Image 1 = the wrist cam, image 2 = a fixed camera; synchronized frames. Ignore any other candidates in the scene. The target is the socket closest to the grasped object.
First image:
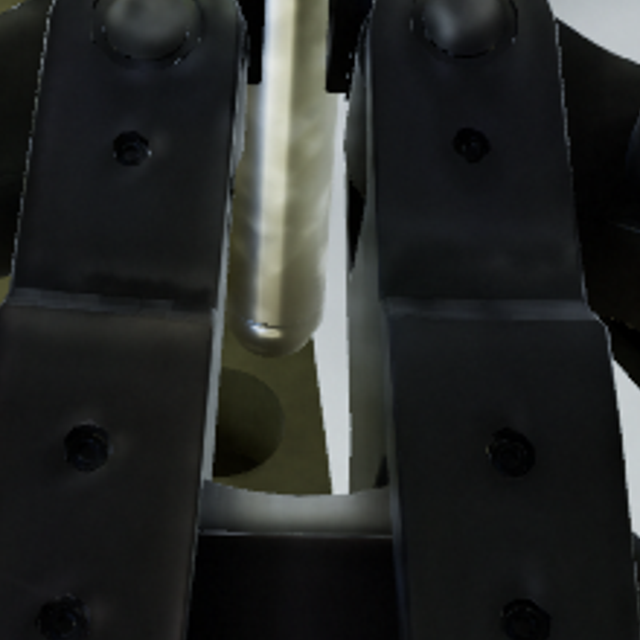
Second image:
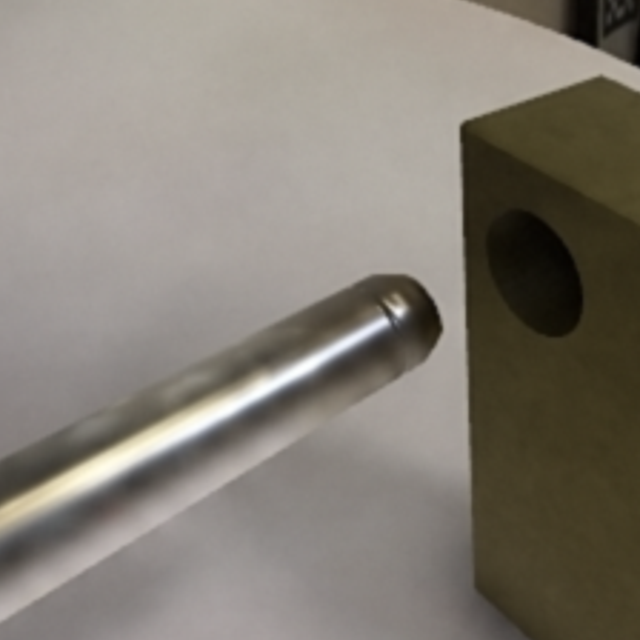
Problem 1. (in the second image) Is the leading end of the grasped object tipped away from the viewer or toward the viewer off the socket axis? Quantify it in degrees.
1 degree toward
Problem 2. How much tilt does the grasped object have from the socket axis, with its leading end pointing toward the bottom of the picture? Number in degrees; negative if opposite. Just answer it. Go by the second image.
1
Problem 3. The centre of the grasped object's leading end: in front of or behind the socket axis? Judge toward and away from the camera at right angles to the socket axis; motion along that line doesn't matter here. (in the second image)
Behind
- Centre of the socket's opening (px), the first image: [214, 420]
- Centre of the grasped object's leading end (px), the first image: [271, 336]
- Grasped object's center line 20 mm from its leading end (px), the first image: [279, 198]
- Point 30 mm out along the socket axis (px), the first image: [214, 219]
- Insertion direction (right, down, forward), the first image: [-0.02, 0.75, 0.66]
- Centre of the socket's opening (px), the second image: [532, 275]
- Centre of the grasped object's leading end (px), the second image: [426, 304]
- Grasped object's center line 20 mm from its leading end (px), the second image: [253, 390]
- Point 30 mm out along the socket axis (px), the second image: [293, 408]
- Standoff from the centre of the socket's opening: 10.4 mm
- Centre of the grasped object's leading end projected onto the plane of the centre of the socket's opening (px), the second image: [495, 268]
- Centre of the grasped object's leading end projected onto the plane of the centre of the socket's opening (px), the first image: [269, 401]
